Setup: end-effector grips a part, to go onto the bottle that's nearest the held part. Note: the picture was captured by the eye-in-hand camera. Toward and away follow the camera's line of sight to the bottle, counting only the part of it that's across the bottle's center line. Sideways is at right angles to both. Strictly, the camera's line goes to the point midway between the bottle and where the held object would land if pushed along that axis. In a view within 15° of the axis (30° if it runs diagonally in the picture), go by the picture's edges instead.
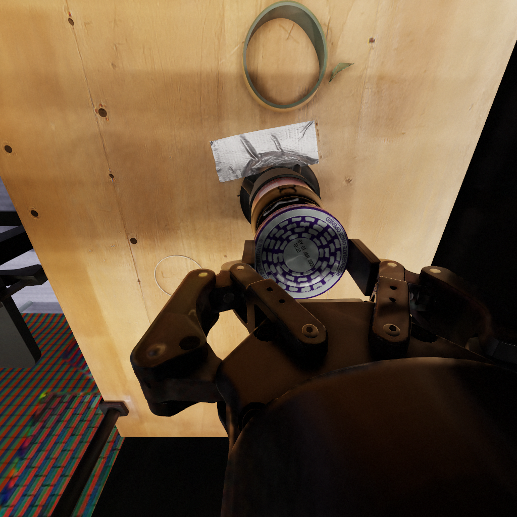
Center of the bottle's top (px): (293, 236)

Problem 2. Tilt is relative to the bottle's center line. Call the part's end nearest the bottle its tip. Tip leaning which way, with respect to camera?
Away from the camera.
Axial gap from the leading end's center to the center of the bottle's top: 33.2 mm
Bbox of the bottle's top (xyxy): [257, 200, 329, 267]
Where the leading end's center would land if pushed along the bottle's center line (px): (293, 234)
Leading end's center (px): (299, 252)
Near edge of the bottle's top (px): (281, 203)
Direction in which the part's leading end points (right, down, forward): [-0.01, -0.30, 0.96]
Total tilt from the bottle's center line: 10°
